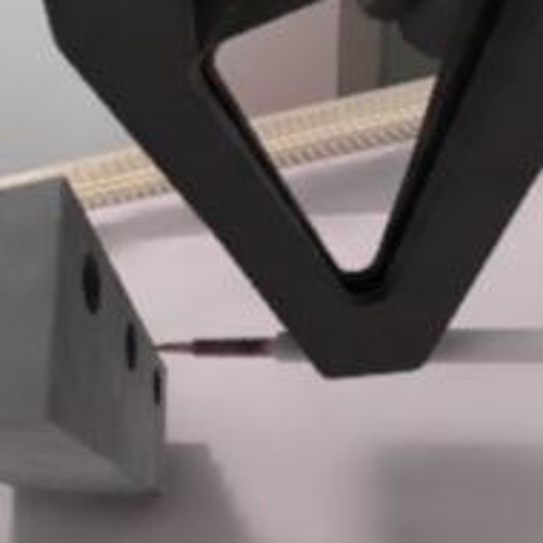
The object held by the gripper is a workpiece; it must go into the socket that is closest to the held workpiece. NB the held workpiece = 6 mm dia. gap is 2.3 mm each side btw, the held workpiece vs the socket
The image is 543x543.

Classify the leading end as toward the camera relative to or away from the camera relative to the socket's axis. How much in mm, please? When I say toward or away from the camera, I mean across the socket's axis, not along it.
Can't tell exactly from this view: probably between 8 mm toward and 4 mm away. I'd look again from closer, or from another side.

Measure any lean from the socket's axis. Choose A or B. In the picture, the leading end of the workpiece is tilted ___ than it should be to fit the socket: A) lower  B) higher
B

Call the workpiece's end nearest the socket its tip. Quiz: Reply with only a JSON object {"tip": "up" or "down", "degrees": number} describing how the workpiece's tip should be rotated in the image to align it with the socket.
{"tip": "down", "degrees": 3}

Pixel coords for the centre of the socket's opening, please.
(131, 346)

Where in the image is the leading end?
(152, 347)

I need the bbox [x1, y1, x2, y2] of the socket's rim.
[125, 321, 136, 371]

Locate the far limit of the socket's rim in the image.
(136, 346)

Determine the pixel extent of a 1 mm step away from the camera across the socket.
1.0

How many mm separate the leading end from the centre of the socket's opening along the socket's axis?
4 mm

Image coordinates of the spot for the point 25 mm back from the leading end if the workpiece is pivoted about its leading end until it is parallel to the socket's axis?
(291, 339)

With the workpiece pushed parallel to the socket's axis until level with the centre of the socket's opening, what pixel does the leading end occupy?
(133, 348)
